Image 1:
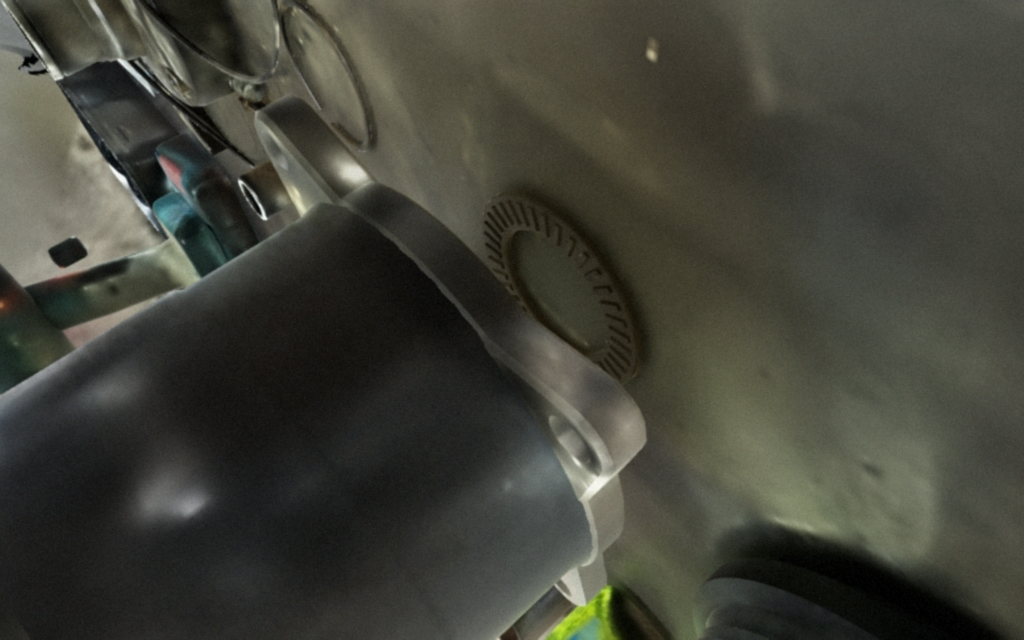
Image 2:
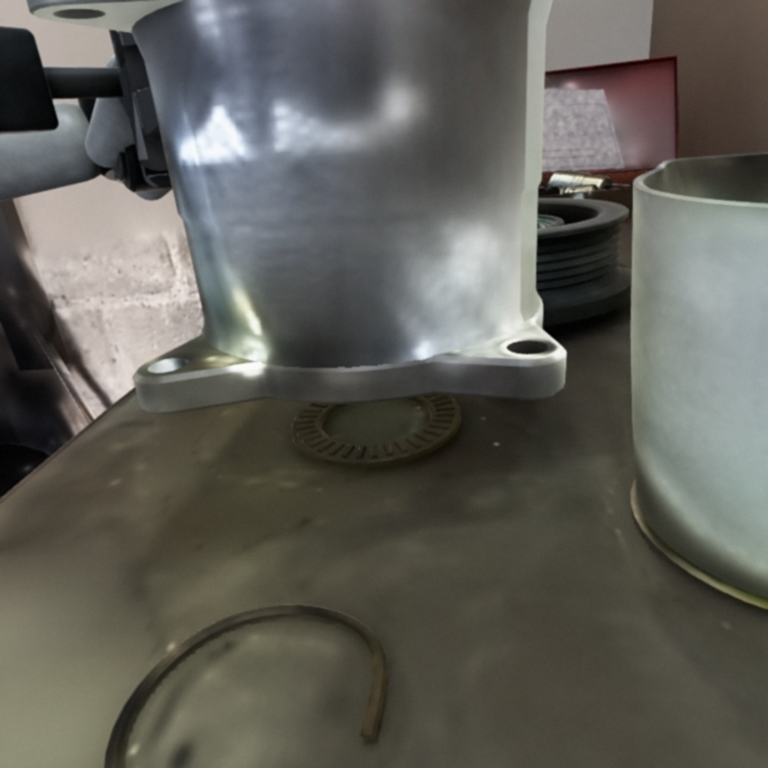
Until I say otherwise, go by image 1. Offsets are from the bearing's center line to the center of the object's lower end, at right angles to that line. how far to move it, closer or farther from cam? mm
closer, 3.0 mm
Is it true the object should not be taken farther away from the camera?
Yes
